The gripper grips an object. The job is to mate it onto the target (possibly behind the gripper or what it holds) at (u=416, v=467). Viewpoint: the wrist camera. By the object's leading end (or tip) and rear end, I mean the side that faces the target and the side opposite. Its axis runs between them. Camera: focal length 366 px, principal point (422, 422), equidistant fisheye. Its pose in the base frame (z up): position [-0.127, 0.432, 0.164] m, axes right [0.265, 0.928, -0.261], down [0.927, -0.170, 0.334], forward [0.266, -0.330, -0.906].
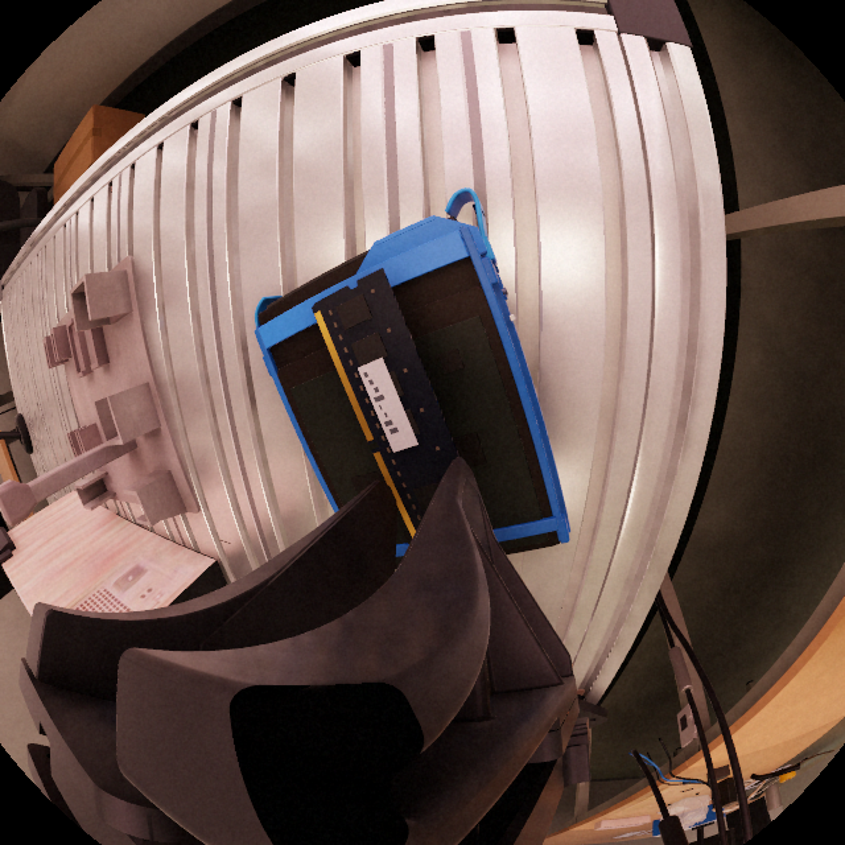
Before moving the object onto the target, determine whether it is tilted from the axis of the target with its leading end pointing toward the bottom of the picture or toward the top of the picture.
Down
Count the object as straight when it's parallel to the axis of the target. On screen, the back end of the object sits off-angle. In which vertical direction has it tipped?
Up
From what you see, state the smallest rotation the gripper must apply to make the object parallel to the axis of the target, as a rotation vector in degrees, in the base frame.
[2, 3, 0]
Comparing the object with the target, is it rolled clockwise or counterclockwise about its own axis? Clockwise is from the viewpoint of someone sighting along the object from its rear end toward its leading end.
Counterclockwise
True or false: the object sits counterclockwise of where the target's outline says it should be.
True.
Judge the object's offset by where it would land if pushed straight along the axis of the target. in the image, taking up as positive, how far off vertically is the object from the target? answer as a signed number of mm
+14.2 mm
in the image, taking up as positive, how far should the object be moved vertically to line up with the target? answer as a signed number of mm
-14.2 mm
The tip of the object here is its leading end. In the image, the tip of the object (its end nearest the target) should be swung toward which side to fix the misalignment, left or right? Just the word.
right
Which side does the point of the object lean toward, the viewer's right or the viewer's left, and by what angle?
The viewer's left, 1.6°
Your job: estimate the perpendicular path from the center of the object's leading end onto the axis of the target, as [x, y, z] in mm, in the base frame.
[11.9, -10.0, 0.0]
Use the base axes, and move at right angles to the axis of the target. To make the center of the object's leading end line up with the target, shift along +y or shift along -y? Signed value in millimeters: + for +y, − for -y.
-10.0
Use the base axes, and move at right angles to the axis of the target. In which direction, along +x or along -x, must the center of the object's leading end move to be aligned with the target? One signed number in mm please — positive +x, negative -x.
+11.9
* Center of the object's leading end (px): (418, 458)
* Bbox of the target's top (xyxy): [279, 309, 561, 568]
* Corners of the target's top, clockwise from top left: (279, 392), (493, 309), (561, 540), (366, 568)
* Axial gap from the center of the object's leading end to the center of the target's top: 19.2 mm
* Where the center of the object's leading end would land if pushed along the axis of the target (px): (431, 439)
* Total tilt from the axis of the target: 3.6°
